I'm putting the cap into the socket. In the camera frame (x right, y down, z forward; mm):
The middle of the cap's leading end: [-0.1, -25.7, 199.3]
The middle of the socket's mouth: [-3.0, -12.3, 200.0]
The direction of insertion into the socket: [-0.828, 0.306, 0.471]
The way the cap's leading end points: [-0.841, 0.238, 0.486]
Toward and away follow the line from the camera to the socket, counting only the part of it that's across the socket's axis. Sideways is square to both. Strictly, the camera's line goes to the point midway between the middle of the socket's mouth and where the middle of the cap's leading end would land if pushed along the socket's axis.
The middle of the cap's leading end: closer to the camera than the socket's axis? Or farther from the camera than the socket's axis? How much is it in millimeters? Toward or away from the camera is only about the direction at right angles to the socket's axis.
farther, 4.0 mm
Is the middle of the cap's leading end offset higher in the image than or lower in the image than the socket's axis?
higher
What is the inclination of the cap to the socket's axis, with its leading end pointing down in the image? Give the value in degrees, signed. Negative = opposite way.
-4
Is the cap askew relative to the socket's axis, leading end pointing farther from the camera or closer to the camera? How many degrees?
farther, 1°
